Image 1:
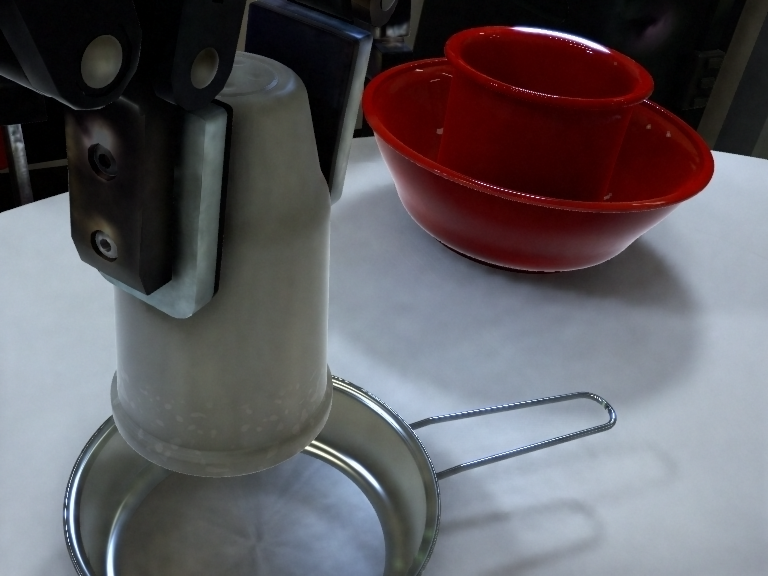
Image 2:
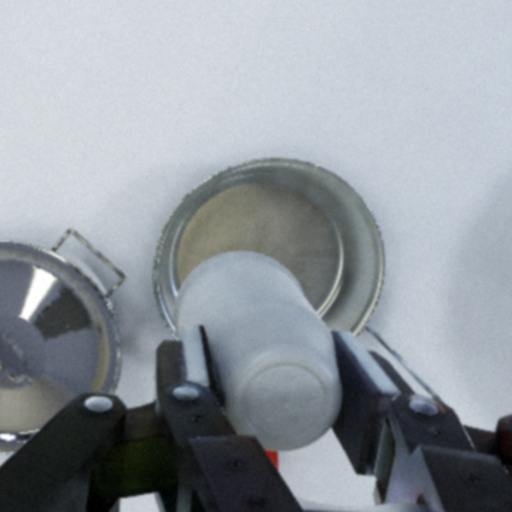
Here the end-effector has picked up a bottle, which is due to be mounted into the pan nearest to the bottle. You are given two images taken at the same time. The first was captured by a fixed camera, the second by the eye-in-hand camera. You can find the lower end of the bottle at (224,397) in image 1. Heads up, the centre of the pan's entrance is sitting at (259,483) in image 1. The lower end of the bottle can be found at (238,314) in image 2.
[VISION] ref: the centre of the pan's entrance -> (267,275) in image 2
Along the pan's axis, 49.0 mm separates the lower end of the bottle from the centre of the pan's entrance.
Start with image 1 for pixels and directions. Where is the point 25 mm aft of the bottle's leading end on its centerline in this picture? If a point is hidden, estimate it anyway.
(223,303)
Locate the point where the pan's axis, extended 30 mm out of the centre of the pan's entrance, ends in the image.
(263,403)
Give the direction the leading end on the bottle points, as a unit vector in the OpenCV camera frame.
[-0.11, 0.81, 0.57]
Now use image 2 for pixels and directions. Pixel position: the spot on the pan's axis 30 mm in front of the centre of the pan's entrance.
(283,293)
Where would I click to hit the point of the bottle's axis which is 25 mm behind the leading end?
(250,337)
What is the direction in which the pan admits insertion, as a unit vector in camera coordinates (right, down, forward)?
[0.05, -0.26, 0.97]
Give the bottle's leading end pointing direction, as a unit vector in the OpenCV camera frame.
[0.06, -0.24, 0.97]
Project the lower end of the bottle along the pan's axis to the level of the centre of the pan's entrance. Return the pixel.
(220,279)
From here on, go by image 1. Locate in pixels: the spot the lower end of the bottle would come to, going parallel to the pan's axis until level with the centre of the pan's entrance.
(223,540)
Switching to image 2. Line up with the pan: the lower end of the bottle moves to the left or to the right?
right
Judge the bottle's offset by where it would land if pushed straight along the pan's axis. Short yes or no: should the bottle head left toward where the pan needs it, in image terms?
No
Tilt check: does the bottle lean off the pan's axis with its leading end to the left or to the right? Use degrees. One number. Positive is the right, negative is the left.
0
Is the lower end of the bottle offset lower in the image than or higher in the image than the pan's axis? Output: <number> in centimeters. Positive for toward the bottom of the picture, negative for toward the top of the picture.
0.24
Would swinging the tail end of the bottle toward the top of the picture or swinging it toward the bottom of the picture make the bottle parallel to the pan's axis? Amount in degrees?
1° down
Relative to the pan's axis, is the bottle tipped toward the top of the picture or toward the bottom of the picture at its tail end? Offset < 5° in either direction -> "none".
none
